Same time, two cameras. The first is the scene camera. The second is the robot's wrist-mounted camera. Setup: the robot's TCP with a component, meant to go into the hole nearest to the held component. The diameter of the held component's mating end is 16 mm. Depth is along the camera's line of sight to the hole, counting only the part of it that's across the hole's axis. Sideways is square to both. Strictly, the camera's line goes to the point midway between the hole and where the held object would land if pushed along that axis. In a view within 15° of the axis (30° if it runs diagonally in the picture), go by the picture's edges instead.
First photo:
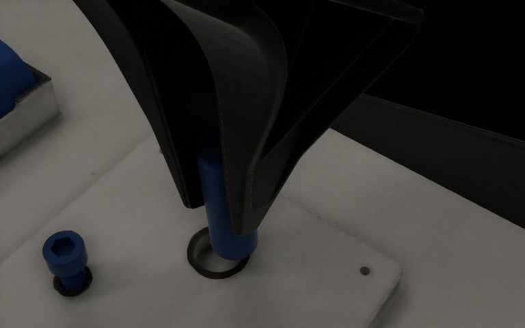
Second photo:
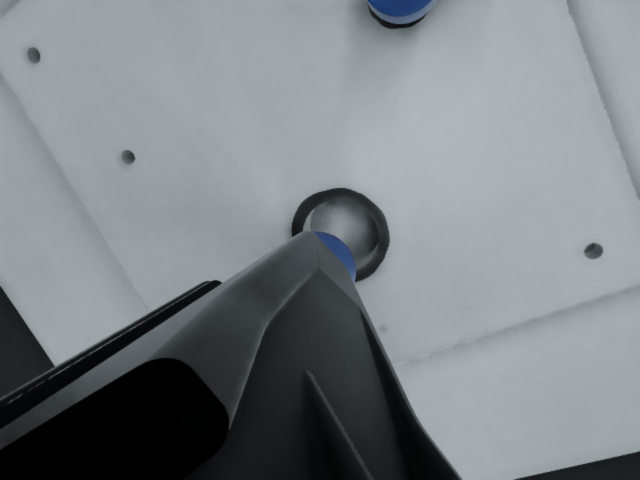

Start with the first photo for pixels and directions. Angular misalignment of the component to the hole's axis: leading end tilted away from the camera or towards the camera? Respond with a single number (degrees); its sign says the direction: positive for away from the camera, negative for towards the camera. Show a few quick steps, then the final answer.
If it were straight, the component would be seen about 34° from end-on
It's seen about 31° from end-on
Its tail end leans 34 - 31 = 3° towards the camera, so its leading end points away from the camera
Final answer: 3
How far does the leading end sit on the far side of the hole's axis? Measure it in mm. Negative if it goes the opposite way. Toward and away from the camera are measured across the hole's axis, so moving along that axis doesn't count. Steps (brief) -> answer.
The first photo: leading end at (234, 240), hole at (218, 250)
The second photo: leading end at (318, 268), hole at (339, 237)
Let g be the gap along the axis, d the offset away from the first photo's camera, and s the offset to the right in the first photo
s ≈ 5.5 mm
In the first photo it looks 3.3 mm out along the axis: 0.54 g + 0.84 d - 0.02 s = 3.3
In the second photo it looks -0.8 mm across the axis (right is positive): 1.0 d + 0.04 s = -0.8
Solving: g = 7.9 mm, d = -1.0 mm
Final answer: -1.0
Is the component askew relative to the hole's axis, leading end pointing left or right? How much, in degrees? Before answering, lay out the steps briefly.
Leading end at (234, 240)
10 mm back along its center line: (232, 224)
If it were straight, that would be at (234, 222)
The difference has a component of 1.6 px left
At about 3.09 px/mm, that's 1.6 / 3.09 = 0.5 mm
Its tail end leans asin(0.5 / 10) = 3° that way, so its leading end points right
Final answer: 3° right
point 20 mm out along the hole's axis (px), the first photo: (217, 216)
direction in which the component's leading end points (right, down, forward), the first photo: [0.02, 0.61, 0.79]
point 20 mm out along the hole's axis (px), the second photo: (322, 269)
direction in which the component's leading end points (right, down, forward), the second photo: [0.22, -0.23, 0.95]
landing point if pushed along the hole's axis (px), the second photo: (325, 255)
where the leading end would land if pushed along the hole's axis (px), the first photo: (234, 252)
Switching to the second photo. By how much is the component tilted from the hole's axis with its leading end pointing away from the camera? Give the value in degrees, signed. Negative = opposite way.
3
